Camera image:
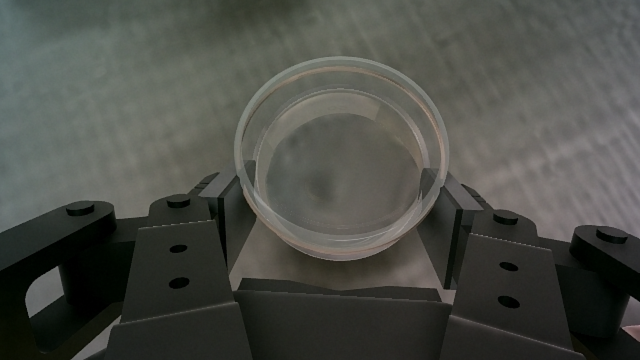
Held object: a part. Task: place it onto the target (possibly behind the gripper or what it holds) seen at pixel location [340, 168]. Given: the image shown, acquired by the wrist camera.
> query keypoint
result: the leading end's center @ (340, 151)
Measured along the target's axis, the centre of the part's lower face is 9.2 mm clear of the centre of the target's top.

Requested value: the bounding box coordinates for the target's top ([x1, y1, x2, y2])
[250, 82, 430, 261]
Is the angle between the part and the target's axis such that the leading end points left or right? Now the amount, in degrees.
1° left
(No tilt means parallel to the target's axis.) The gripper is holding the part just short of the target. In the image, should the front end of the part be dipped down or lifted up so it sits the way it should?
up
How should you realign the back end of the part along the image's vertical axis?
Tilt it down
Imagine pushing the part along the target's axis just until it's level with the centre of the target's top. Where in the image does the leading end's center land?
(339, 157)
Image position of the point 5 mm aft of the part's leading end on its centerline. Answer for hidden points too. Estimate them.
(340, 143)
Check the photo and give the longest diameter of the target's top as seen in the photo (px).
182
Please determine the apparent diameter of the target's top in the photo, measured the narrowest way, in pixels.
177
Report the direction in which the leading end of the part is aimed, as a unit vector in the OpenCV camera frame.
[0.02, 0.40, 0.92]
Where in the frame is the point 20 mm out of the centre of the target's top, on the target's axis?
(341, 156)
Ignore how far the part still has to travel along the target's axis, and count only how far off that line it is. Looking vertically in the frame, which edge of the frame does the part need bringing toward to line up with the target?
The bottom edge
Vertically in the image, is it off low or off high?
High
